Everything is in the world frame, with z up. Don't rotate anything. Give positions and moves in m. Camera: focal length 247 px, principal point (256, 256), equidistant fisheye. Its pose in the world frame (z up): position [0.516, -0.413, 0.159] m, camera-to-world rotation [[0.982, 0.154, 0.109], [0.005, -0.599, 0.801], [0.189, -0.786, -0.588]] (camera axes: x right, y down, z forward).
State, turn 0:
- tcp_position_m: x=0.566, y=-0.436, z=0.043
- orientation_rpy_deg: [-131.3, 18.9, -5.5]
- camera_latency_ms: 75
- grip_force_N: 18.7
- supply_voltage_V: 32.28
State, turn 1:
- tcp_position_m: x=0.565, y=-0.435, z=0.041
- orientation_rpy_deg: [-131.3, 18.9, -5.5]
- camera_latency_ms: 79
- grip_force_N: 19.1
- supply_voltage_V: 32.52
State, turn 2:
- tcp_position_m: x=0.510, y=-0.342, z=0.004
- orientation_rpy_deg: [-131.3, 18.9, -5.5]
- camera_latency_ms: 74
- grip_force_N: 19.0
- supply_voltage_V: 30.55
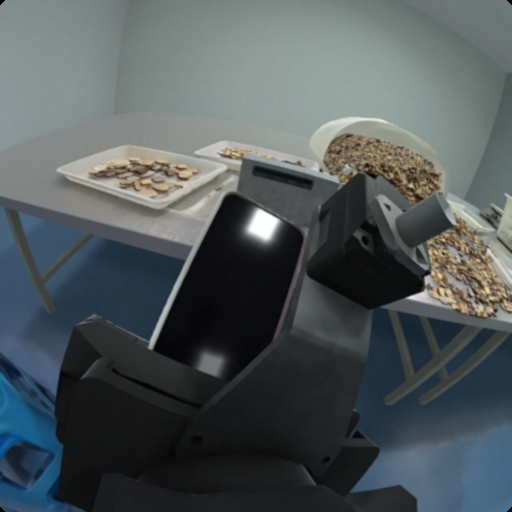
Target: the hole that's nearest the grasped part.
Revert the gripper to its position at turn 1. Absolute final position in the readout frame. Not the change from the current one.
x=0.565, y=-0.435, z=0.041
